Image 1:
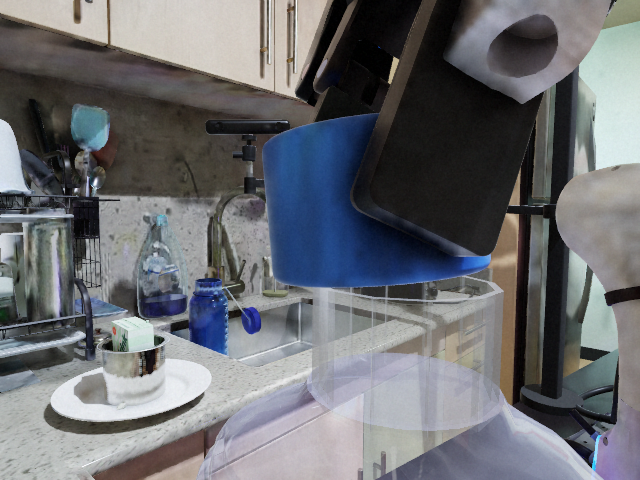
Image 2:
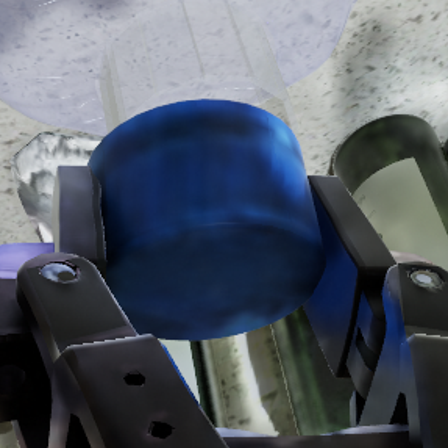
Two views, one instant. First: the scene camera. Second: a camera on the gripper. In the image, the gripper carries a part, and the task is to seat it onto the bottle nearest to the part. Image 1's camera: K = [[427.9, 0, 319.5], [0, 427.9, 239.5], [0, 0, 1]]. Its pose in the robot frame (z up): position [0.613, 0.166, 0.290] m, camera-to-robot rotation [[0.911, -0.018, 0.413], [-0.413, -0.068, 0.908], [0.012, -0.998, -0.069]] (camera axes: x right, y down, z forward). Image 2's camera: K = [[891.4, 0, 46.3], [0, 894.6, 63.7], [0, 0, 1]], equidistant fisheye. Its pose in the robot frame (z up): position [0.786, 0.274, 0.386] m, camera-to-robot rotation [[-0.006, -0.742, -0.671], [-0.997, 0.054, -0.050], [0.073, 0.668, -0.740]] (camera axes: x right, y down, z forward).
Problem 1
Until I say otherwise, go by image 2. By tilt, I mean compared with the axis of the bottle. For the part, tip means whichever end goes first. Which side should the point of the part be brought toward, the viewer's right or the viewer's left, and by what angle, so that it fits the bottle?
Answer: The viewer's left, 5°
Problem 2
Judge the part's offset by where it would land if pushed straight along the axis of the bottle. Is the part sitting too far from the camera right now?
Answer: Yes
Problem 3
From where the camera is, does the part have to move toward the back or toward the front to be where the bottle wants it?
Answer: front
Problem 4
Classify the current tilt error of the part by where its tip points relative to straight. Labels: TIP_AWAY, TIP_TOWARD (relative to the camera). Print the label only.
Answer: TIP_TOWARD
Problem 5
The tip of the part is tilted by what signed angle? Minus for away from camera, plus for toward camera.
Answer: +3°
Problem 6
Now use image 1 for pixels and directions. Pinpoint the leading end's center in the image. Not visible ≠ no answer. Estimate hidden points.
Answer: (378, 272)
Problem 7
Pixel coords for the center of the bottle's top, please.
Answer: (403, 282)
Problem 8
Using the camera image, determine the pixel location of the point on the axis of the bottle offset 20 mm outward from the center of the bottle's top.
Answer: (406, 180)
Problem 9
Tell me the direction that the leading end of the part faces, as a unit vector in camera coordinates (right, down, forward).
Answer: [0.09, 1.00, 0.04]
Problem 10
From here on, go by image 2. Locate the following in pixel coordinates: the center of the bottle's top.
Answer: (206, 144)
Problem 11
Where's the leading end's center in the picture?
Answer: (193, 167)
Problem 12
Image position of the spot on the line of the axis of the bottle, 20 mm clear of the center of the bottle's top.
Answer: (228, 228)
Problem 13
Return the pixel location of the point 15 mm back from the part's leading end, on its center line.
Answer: (202, 234)
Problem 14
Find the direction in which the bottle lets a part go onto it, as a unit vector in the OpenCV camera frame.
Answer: [-0.07, -0.67, 0.74]
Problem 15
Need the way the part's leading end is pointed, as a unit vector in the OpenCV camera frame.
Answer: [-0.01, -0.73, 0.69]
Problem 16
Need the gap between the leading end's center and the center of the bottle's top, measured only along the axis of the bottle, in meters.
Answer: 0.0018
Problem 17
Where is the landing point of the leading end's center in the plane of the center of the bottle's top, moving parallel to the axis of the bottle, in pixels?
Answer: (191, 160)
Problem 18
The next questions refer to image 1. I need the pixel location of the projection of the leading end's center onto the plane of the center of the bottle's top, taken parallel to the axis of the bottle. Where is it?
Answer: (378, 281)
